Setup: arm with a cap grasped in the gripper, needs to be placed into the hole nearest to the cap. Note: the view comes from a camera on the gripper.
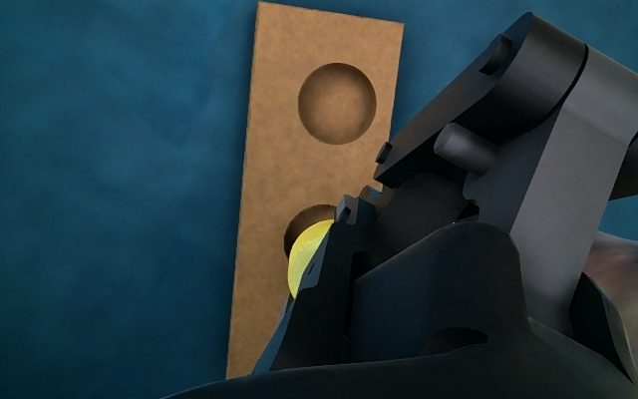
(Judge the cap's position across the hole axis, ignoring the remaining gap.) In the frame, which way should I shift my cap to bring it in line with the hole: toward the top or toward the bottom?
bottom

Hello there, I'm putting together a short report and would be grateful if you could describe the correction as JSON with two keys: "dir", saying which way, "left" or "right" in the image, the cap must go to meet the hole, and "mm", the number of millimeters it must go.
{"dir": "right", "mm": 3}

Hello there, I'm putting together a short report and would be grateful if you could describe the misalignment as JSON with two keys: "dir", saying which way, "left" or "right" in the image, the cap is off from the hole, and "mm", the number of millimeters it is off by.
{"dir": "left", "mm": 3}

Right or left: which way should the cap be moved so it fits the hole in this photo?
right

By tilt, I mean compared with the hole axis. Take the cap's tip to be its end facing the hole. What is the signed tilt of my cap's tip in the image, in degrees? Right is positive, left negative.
9°

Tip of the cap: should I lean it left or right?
Left.

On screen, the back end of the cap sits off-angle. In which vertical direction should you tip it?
Up

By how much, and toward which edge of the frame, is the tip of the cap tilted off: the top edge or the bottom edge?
4° toward the top edge

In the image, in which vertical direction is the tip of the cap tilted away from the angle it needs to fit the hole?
Up
